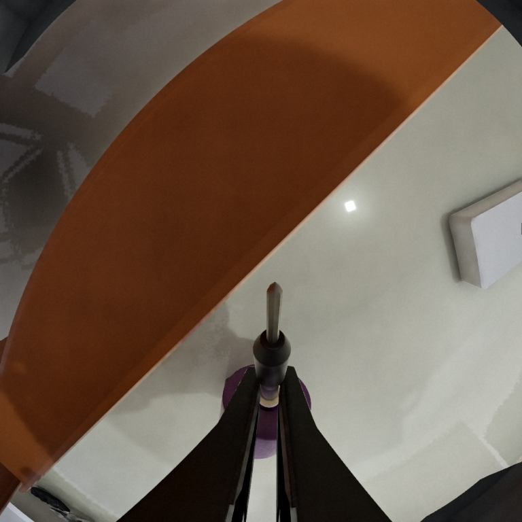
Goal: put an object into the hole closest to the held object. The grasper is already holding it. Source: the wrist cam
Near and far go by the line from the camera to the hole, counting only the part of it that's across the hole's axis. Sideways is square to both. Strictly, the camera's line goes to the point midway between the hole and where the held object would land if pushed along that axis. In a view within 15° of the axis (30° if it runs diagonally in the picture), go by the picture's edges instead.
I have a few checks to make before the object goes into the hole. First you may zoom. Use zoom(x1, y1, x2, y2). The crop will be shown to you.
zoom(210, 330, 320, 440)
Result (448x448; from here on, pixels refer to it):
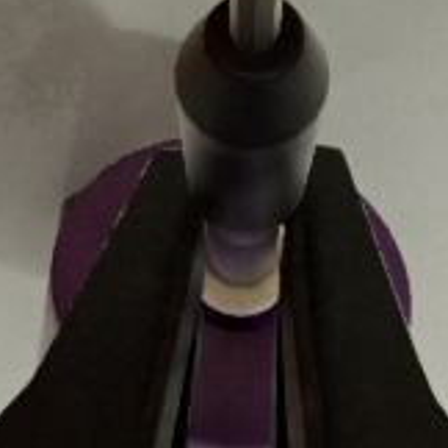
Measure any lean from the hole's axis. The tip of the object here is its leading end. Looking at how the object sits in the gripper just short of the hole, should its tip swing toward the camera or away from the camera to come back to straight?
Its tip should swing 23° toward the camera.
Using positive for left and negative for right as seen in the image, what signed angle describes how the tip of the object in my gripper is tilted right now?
-3°
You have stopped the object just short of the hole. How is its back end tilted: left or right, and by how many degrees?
Left, 3°
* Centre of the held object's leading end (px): x=241, y=269
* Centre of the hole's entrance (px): x=237, y=279
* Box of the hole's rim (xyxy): [177, 229, 295, 332]
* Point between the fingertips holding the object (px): x=246, y=182
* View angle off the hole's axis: 30 deg
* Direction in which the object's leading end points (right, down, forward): [0.02, 0.61, 0.79]
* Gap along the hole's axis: 3.0 mm
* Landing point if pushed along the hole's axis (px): x=236, y=280
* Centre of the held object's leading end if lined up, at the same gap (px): x=242, y=269
